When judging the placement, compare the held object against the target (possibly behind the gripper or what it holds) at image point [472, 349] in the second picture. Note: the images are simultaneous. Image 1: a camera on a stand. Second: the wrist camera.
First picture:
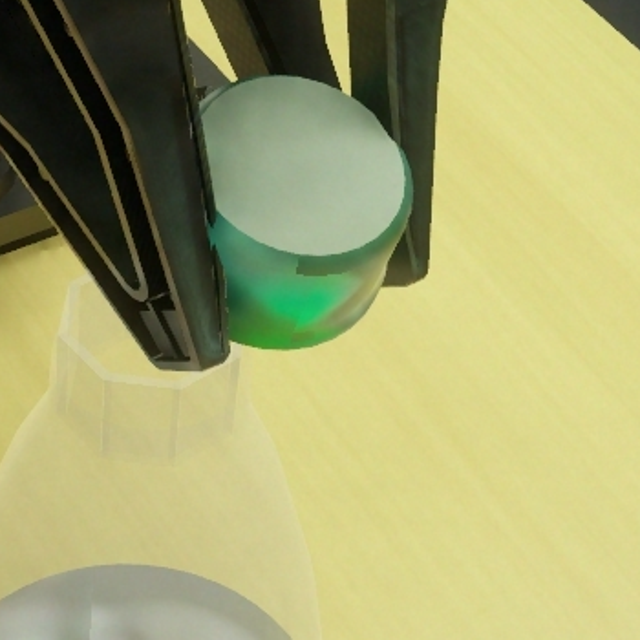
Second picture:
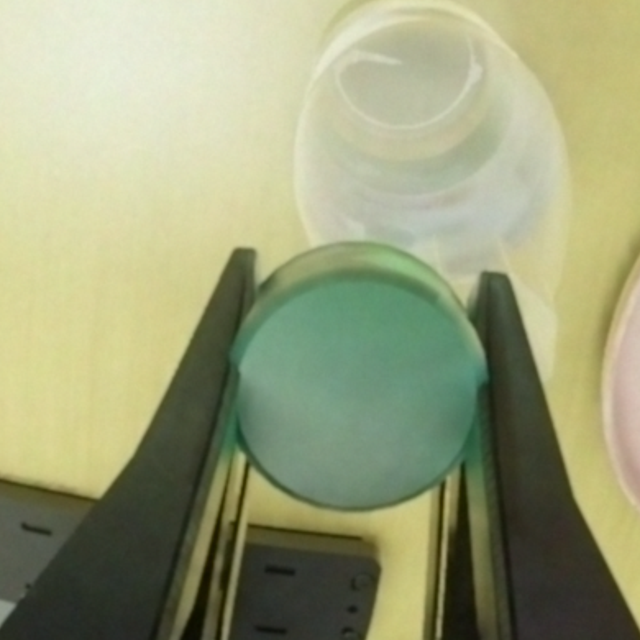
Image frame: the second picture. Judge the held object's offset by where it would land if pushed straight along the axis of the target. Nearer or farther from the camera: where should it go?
farther

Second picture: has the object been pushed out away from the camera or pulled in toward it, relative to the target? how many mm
pulled in toward the camera, 4 mm

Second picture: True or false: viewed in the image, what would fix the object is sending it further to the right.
True

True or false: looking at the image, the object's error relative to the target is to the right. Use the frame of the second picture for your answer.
False

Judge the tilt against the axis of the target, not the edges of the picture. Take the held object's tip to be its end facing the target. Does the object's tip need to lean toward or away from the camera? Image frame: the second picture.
It needs to lean toward the camera.

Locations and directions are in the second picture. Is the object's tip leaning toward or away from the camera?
It's leaning away from the camera.

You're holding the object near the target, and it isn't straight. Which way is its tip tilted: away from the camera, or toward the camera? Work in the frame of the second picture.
away

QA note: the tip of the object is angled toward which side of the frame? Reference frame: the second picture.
Left
